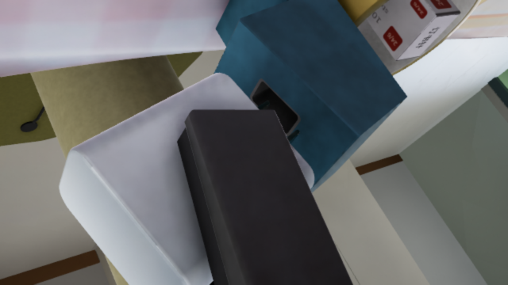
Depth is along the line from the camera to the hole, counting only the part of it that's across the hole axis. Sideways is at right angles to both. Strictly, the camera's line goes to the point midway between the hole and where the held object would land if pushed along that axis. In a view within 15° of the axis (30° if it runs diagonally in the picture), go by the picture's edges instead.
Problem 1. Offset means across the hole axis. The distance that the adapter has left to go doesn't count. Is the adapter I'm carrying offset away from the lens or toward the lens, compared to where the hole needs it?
It's offset toward the lens.

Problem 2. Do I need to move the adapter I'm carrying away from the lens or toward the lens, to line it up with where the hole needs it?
I need to move it away from the lens.

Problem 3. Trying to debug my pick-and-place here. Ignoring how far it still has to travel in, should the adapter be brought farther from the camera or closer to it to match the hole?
Farther

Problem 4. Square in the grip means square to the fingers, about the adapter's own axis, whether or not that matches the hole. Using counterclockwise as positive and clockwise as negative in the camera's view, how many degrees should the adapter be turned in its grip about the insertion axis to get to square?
-3°

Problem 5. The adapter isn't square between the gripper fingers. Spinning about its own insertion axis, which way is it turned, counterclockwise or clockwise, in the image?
counterclockwise

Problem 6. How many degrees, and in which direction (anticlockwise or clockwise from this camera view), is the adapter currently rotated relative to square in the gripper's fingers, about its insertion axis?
3°, anticlockwise

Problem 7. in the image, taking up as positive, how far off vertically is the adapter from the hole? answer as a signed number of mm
-4.7 mm

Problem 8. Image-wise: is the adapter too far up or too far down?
Too far down

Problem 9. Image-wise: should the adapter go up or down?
Up
